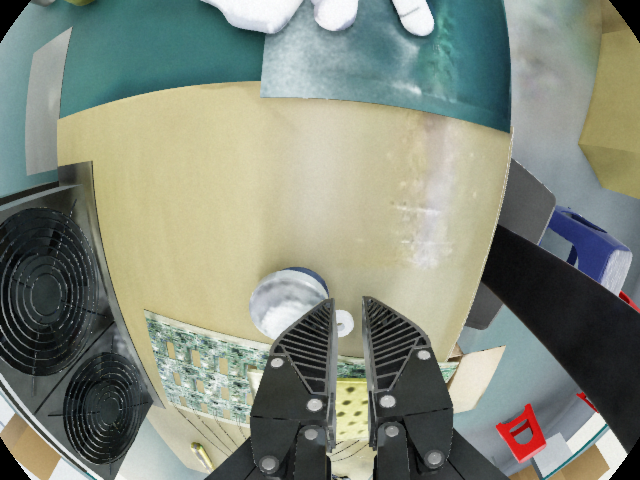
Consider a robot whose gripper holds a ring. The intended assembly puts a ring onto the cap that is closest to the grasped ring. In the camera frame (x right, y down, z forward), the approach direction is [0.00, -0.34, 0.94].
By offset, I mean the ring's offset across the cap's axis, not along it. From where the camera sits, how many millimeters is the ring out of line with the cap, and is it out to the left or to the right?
28 mm, to the right

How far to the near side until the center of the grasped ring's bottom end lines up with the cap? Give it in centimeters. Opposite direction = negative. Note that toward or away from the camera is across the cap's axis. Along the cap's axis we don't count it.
0.0

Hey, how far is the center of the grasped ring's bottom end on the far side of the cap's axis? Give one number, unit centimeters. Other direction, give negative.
0.0

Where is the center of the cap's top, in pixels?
(288, 314)

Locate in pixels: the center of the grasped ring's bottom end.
(338, 321)

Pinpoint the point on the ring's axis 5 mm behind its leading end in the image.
(339, 327)

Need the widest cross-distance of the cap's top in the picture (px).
82

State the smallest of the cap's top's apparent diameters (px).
65

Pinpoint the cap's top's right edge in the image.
(329, 316)

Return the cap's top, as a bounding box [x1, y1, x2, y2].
[248, 278, 329, 344]

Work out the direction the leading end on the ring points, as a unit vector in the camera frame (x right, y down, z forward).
[-0.06, -0.33, 0.94]

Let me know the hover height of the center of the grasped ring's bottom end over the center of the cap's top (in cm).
0.5

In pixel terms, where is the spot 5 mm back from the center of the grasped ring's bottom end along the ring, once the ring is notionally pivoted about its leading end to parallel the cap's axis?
(338, 327)

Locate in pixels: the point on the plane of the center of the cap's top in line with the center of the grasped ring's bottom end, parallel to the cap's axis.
(337, 316)

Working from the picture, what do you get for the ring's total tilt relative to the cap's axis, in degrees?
3

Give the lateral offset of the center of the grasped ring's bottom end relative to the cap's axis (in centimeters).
2.8
